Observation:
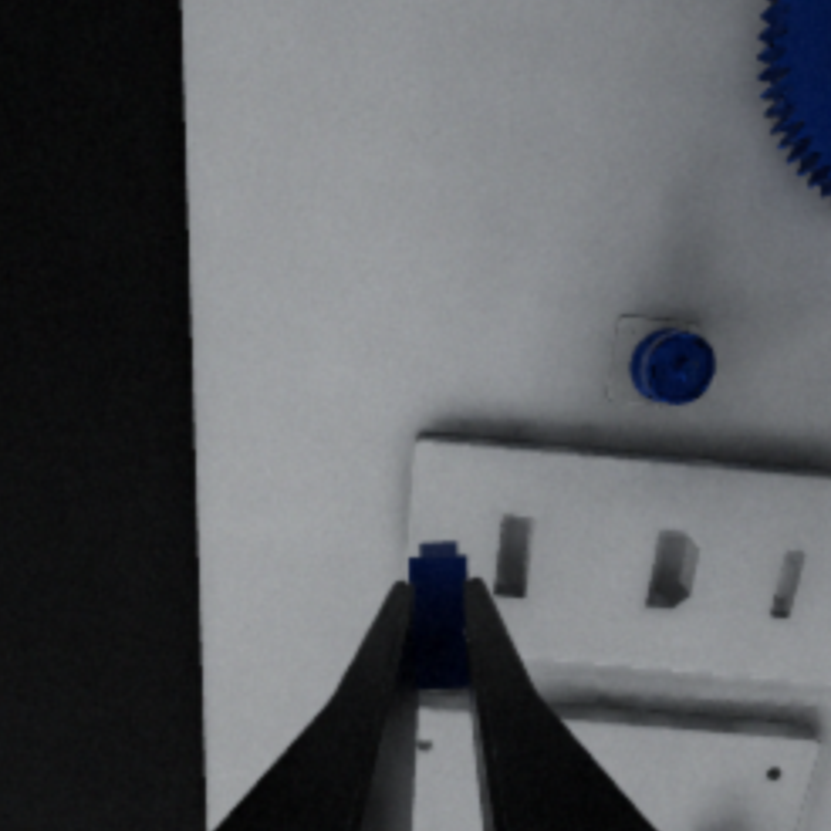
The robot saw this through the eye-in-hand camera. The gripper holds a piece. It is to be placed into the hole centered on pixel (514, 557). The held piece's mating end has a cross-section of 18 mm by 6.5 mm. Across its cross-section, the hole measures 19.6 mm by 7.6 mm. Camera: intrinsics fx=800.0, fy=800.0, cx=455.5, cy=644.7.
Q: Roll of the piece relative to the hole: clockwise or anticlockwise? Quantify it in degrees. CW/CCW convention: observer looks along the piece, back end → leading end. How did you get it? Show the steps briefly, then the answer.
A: Across its leading end, its midline runs from [423, 589] to [459, 588]
Matched to the hole, that would run from [423, 587] to [459, 590]
So it's rolled about 8° anticlockwise
So: 8° anticlockwise
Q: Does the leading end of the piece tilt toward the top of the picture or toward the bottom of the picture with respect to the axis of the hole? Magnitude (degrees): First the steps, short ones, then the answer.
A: Leading end at [441, 588]
20 mm back along its center line: [441, 642]
If it were straight, that would be at [438, 628]
The difference has a component of 14.3 px toward the bottom of the picture
At about 5.96 px/mm, that's 14.3 / 5.96 = 2.4 mm
Its back end leans asin(2.4 / 20) = 7° that way, so its leading end points toward the top of the picture
So: 7° up
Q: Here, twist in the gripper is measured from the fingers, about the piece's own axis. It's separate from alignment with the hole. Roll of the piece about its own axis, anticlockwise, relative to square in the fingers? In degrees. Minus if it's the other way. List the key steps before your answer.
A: Across its leading end, its midline runs from [423, 589] to [459, 588]
Square in the fingers, that would run from [423, 589] to [459, 588]
So it's rolled about 0°
So: 0
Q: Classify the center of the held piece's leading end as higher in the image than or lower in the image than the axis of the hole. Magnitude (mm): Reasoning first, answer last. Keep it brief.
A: Leading end at [441, 588], hole at [514, 557]
Gap along the axis ≈ 42.4 mm
Pushed straight in, it lands at [446, 531]
Its miss has a component of 25.8 px toward the top of the picture
Scale that way ≈ 4.25 px/mm
Offset = 25.8 / 4.25 = 6.1 mm
So: 6.1 mm higher
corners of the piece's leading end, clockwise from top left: [420, 542], [457, 540], [462, 632], [427, 634]
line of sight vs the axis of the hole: 16°
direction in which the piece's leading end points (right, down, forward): [-0.01, -0.48, 0.87]
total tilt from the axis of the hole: 7°
